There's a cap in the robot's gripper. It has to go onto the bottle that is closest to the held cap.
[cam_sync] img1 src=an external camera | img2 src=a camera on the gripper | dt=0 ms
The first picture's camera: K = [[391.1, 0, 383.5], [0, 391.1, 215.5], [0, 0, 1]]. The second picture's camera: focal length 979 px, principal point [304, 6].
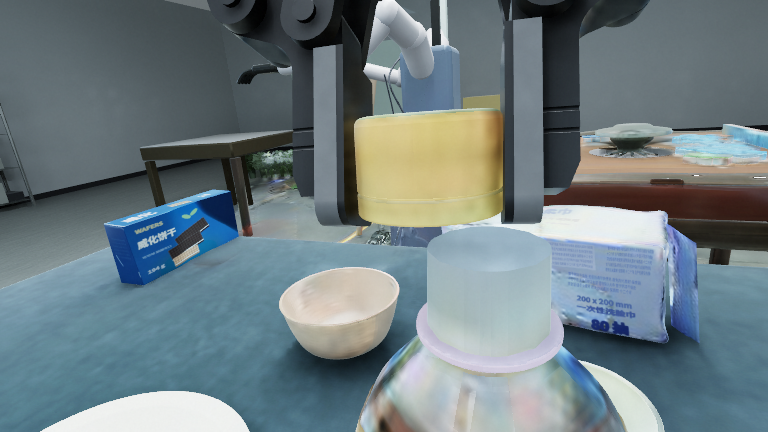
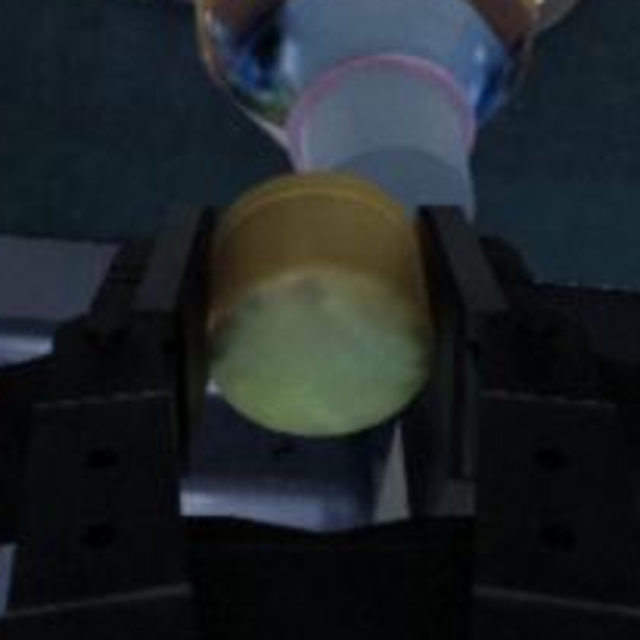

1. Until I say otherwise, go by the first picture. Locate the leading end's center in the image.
[429, 209]
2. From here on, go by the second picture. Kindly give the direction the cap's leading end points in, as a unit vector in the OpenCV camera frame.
[-0.01, -0.44, 0.90]
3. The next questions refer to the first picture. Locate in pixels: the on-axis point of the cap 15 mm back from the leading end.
[426, 142]
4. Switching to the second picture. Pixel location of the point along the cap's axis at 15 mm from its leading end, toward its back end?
[317, 326]
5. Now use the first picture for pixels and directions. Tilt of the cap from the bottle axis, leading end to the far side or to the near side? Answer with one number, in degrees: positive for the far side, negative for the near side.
-4.4
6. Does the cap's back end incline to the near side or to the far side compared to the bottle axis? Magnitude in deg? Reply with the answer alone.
4.4° to the far side
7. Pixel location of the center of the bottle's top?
[487, 245]
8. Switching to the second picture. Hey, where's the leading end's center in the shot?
[315, 255]
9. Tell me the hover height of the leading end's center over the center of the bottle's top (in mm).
8.9
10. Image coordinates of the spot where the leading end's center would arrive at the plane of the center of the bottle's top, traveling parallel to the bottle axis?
[314, 215]
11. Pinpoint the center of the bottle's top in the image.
[391, 212]
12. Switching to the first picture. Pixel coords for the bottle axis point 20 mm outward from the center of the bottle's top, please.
[486, 157]
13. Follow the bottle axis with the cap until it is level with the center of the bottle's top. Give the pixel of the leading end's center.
[431, 246]
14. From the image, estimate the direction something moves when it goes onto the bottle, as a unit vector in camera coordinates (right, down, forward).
[0.08, 0.95, 0.29]
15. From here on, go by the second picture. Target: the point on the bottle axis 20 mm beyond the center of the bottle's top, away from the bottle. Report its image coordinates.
[403, 306]
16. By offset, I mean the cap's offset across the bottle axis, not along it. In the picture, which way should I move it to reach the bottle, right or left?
right
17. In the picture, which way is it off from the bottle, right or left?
left
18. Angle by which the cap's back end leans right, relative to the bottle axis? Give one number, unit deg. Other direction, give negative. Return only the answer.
+0.4
